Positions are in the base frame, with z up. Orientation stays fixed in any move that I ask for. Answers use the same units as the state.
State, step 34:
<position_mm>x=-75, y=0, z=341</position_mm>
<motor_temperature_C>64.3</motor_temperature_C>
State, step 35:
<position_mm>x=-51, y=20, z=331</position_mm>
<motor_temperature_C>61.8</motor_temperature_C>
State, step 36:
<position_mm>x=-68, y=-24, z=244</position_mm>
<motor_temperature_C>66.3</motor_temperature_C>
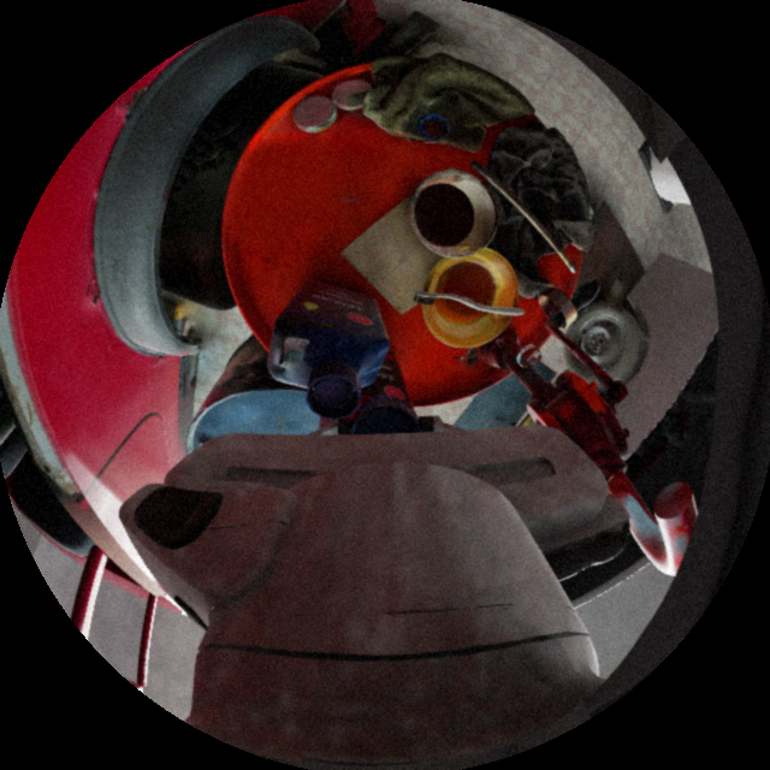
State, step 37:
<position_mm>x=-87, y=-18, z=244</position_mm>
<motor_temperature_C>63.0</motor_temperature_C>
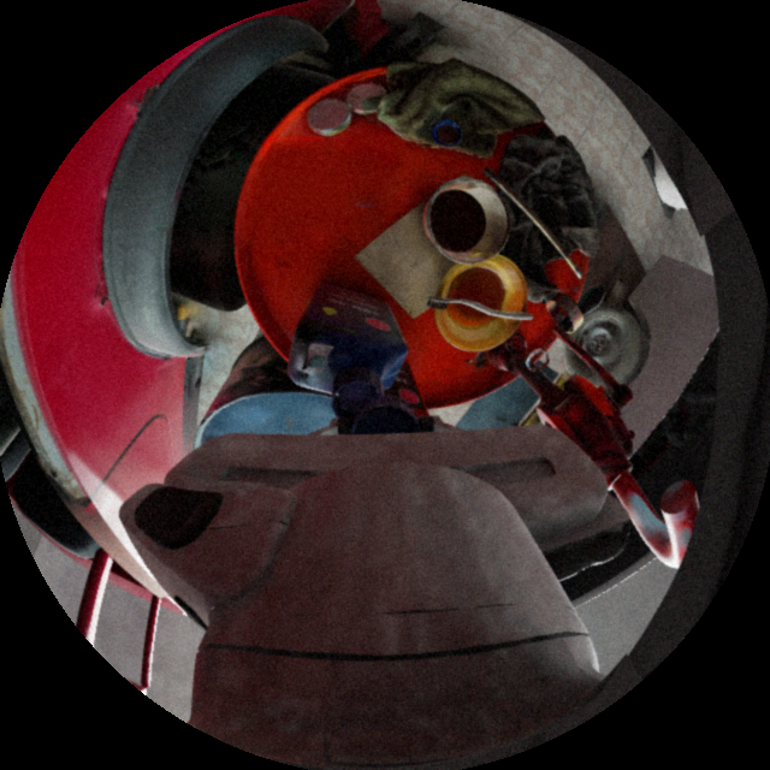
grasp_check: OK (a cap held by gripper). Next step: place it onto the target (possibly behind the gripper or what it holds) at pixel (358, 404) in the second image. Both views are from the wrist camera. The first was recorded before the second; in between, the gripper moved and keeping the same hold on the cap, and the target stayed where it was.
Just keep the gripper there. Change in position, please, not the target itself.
x=0, y=0, z=0
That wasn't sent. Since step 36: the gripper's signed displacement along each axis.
x=-19, y=6, z=0
